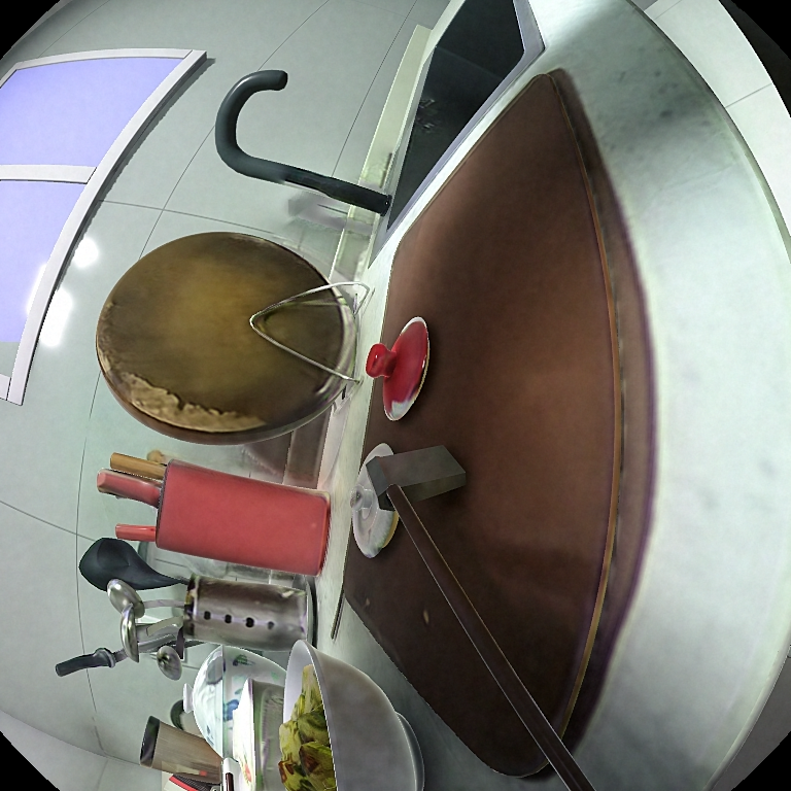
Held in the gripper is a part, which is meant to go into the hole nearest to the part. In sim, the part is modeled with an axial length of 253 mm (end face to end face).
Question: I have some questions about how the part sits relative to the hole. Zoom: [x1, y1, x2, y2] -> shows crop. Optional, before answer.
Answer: [360, 430, 470, 540]
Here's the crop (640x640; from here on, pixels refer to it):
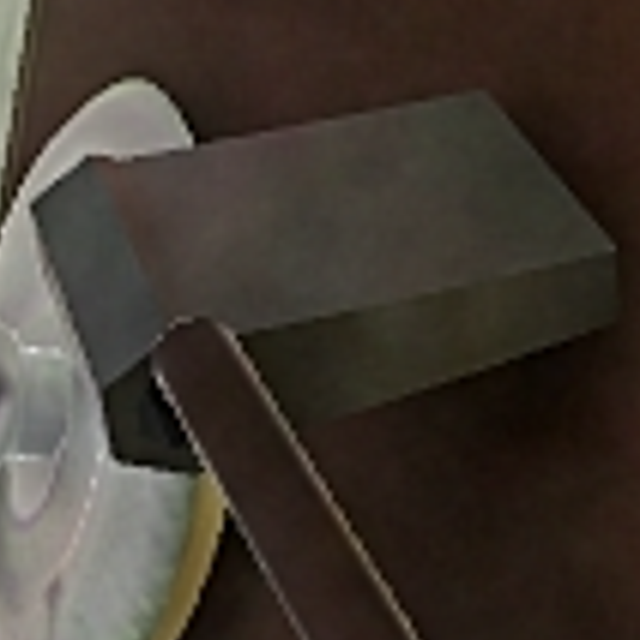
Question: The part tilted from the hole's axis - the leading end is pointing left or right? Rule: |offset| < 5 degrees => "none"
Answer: none
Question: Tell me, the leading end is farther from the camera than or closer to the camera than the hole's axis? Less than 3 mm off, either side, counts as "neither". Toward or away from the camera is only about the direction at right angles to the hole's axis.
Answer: closer
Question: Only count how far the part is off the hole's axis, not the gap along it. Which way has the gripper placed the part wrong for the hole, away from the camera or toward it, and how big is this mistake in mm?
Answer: Toward the camera, 7 mm.
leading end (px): (185, 339)
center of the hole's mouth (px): (184, 407)
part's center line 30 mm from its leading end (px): (323, 582)
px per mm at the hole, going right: 12.8
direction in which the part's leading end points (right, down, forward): [-0.30, -0.31, 0.90]
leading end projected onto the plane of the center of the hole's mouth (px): (180, 327)
